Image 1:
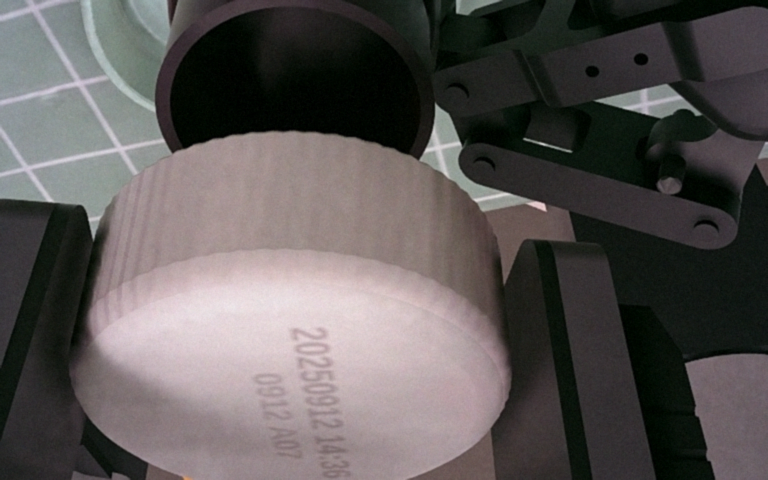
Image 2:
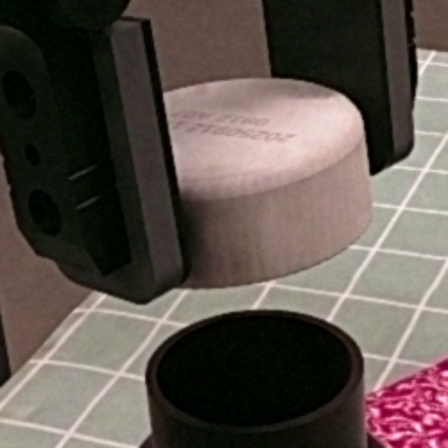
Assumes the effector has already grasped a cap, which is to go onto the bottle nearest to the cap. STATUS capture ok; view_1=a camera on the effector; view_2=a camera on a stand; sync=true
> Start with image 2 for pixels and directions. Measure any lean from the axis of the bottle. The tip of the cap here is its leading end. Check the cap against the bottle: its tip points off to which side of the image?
Right
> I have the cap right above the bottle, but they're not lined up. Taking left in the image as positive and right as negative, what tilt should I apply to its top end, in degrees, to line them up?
-4°
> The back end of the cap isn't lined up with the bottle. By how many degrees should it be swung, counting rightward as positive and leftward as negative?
+4°
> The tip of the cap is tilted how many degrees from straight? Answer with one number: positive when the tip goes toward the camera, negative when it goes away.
+3°
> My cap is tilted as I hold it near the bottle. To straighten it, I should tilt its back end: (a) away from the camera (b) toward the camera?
b
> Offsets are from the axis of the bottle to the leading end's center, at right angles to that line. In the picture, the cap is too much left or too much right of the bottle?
Too much left
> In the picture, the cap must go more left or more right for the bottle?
More right
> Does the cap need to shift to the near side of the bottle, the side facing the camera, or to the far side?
far
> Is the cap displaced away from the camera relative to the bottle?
No
